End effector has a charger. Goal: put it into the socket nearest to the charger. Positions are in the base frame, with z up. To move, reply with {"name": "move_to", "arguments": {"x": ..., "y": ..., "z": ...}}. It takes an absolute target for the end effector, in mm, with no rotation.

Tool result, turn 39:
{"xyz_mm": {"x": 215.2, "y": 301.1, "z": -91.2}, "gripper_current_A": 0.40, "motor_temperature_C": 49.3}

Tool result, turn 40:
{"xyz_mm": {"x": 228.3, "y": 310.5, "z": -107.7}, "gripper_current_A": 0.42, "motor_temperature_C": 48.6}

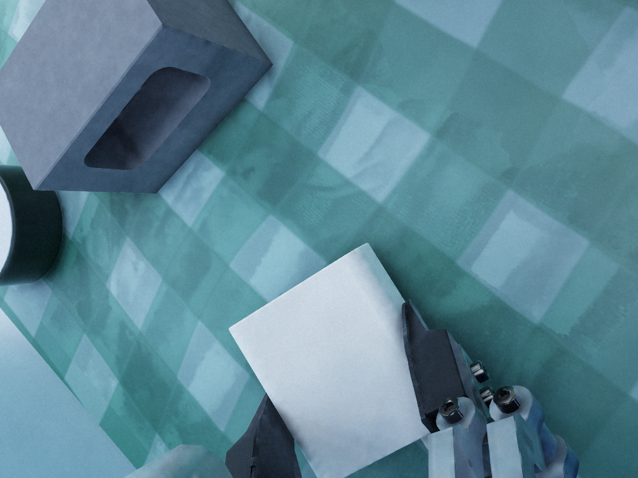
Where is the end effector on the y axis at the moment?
310.5 mm
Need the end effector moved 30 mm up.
{"name": "move_to", "arguments": {"x": 228.3, "y": 310.5, "z": -77.7}}
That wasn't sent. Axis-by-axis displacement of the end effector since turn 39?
{"x": 13.1, "y": 9.4, "z": -16.5}
